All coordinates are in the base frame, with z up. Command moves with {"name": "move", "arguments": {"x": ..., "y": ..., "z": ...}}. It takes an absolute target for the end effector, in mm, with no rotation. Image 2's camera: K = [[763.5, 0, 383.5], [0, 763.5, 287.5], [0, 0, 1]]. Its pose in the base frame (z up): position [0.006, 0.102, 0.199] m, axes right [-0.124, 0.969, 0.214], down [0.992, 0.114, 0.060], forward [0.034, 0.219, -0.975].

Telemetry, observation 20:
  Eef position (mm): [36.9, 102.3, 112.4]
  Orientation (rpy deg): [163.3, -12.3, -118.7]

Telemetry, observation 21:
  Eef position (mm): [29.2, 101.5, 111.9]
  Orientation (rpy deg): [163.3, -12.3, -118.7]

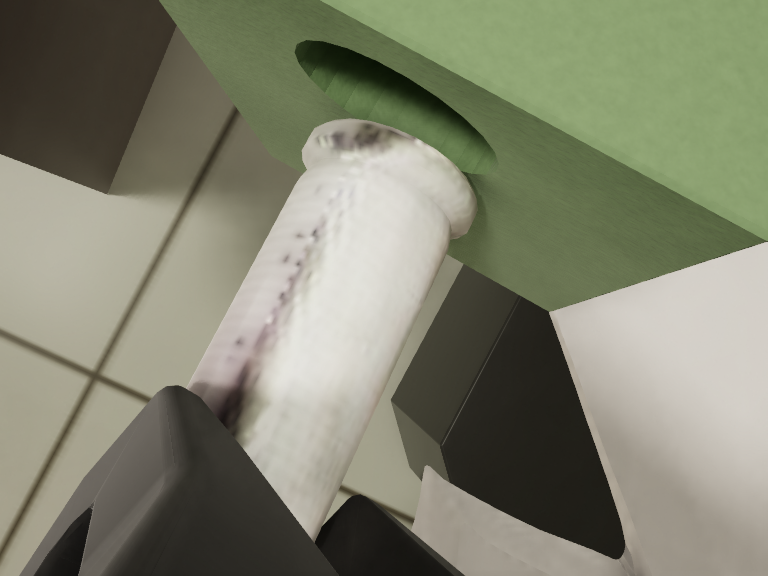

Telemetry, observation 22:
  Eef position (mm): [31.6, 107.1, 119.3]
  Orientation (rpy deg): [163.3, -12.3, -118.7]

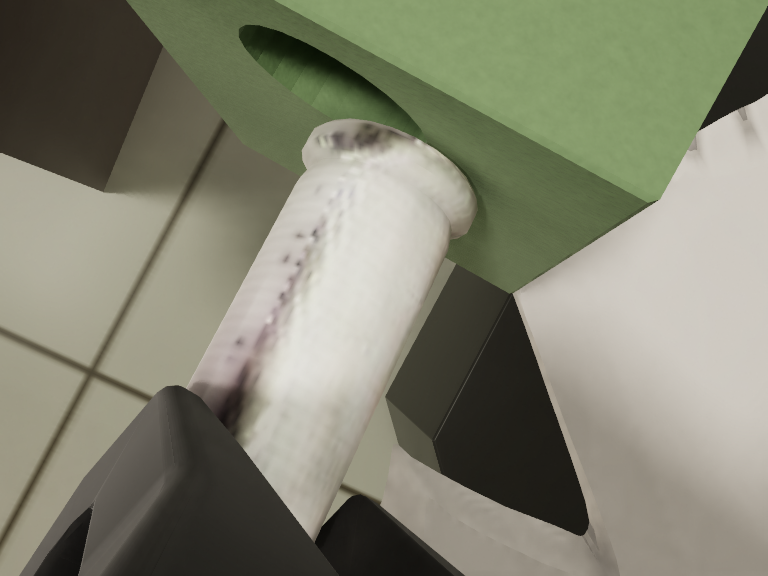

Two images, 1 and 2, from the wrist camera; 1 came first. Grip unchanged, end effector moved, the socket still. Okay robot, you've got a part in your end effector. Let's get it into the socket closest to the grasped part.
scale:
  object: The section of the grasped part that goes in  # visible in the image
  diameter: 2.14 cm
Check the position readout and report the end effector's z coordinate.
119.3
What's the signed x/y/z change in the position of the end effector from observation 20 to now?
[-5.3, 4.8, 6.9]
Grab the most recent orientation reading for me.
[163.3, -12.3, -118.7]
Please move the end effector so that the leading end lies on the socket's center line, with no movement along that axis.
{"name": "move", "arguments": {"x": 27.2, "y": 97.0, "z": 124.6}}
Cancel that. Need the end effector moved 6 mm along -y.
{"name": "move", "arguments": {"x": 31.6, "y": 101.1, "z": 119.3}}
